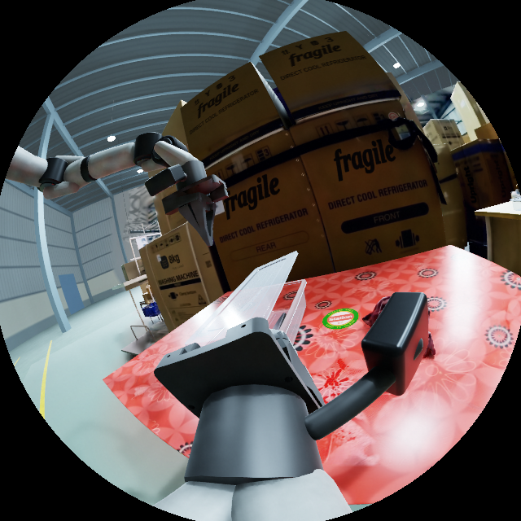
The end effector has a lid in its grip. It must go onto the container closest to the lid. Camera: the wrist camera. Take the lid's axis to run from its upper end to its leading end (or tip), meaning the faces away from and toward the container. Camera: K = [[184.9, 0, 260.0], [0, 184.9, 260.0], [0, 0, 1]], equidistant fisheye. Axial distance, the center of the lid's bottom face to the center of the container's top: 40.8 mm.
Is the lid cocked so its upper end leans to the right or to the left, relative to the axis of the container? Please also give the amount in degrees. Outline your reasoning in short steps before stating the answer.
Leading end at [256, 289]
10 mm back along its center line: [254, 284]
If it were straight, that would be at [255, 283]
The difference has a component of 1.1 px to the left
At about 0.58 px/mm, that's 1.1 / 0.58 = 1.9 mm
Its upper end leans asin(1.9 / 10) = 11° that way, so its leading end points to the right
=> 11° left
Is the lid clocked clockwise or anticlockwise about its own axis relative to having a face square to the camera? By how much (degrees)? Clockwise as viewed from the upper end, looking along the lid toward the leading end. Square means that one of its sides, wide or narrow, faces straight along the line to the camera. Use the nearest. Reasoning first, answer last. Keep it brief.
Across its leading end, its midline runs from [231, 298] to [287, 277]
Square to the camera, that would run from [227, 305] to [286, 272]
So it's rolled about 31° clockwise
=> 31° clockwise
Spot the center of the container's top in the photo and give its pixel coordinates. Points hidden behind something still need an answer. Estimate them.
[264, 310]
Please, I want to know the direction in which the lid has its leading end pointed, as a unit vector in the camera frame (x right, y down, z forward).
[0.47, 0.87, 0.14]
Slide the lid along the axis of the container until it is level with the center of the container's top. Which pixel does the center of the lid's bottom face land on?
[263, 310]
